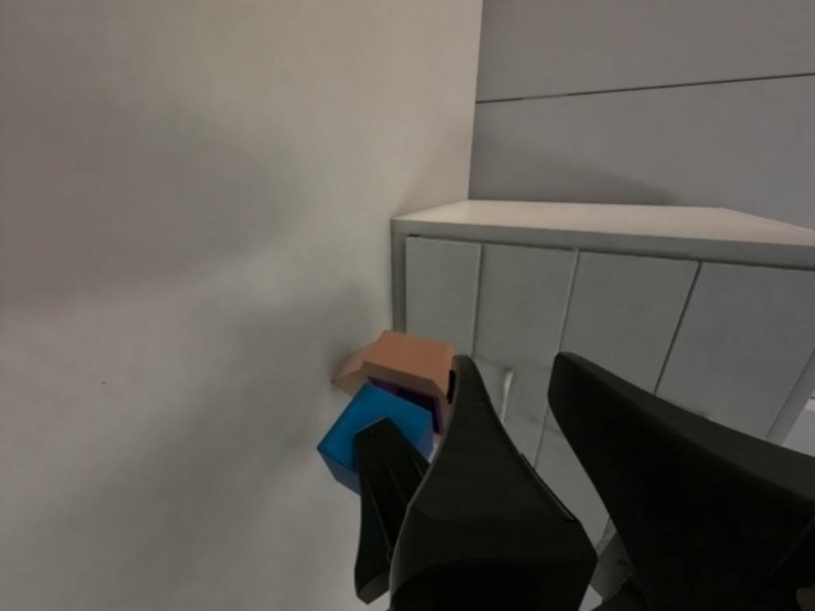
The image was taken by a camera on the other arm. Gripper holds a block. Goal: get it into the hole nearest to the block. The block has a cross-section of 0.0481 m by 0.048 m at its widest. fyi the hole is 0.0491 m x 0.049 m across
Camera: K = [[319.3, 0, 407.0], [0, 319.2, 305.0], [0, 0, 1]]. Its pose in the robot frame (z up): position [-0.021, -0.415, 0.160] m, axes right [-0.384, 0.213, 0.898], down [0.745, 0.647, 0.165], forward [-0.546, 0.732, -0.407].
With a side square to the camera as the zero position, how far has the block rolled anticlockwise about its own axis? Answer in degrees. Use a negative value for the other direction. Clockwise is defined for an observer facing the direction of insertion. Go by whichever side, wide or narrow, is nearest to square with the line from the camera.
+20
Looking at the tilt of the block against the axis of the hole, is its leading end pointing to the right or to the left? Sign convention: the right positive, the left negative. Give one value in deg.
+5
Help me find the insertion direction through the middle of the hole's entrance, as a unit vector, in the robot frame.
[-0.99, 0.14, 0.00]
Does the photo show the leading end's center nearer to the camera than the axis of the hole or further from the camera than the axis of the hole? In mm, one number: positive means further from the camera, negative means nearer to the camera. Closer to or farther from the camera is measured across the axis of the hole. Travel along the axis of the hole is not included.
-26.2
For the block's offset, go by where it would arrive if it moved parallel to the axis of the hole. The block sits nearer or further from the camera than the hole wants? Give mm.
Nearer, 26.2 mm.
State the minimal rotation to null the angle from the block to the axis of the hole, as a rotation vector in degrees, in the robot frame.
[-1, -5, 1]
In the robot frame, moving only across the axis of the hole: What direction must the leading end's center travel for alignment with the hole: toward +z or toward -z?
-z
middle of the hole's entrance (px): (406, 407)
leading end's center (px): (400, 415)
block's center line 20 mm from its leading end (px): (384, 442)
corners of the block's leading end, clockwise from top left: (365, 380), (432, 411), (434, 448), (375, 418)
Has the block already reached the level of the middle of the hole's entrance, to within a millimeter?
no
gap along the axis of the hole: 19.3 mm
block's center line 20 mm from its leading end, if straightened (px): (387, 443)
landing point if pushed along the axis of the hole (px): (412, 391)
